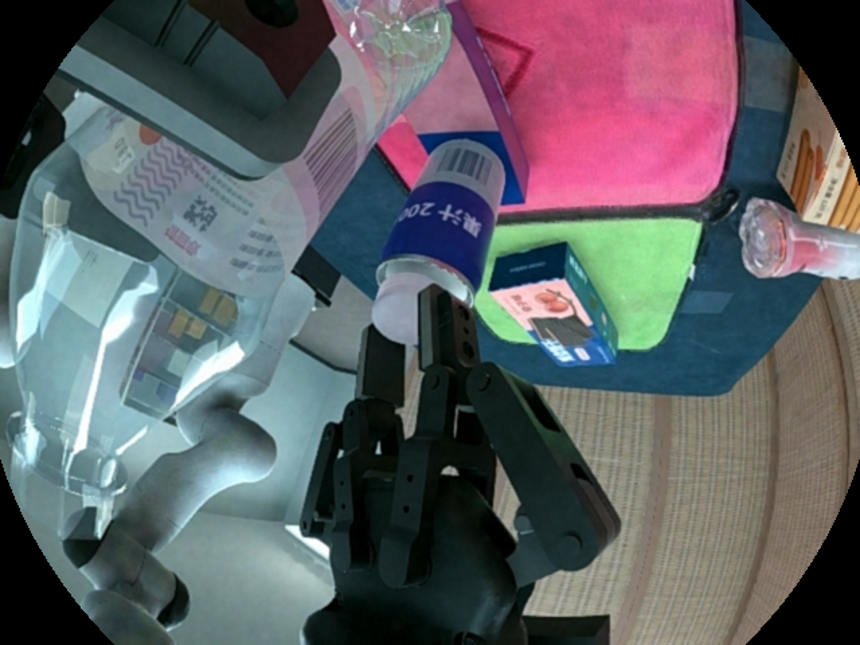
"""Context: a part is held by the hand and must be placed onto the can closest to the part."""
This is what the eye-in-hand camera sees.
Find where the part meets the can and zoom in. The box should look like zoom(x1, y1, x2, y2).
zoom(360, 200, 510, 350)
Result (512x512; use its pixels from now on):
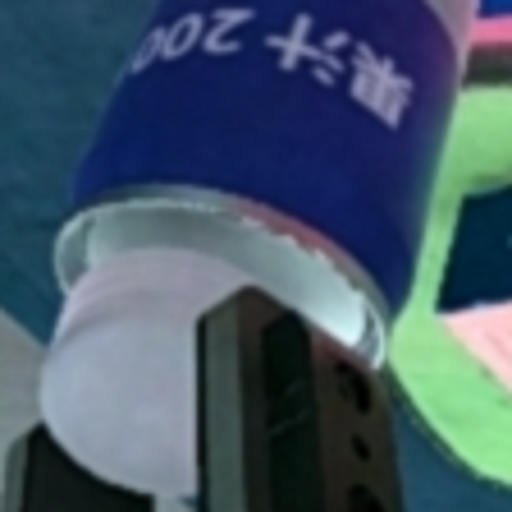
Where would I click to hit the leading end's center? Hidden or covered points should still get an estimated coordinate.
(175, 342)
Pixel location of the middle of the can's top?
(221, 296)
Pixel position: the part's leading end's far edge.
(152, 420)
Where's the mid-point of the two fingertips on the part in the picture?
(172, 433)
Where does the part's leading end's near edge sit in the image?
(201, 251)
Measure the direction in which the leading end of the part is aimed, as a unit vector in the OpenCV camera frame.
[0.11, -0.70, 0.70]
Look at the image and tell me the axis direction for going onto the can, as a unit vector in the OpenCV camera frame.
[0.28, -0.88, 0.39]
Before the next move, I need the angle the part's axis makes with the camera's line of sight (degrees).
42 degrees
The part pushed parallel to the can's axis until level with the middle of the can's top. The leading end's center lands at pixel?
(198, 276)
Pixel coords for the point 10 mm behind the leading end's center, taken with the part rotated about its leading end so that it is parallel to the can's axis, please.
(152, 405)
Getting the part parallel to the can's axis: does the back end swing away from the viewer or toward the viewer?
Away
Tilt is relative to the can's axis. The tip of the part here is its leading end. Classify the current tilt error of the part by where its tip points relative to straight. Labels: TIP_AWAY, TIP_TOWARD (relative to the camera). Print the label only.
TIP_AWAY
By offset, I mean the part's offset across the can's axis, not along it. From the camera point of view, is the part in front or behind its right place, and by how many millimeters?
In front, 3.5 mm
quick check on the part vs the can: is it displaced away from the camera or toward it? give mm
toward the camera, 3.5 mm
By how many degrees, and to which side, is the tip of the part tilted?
5° to the left
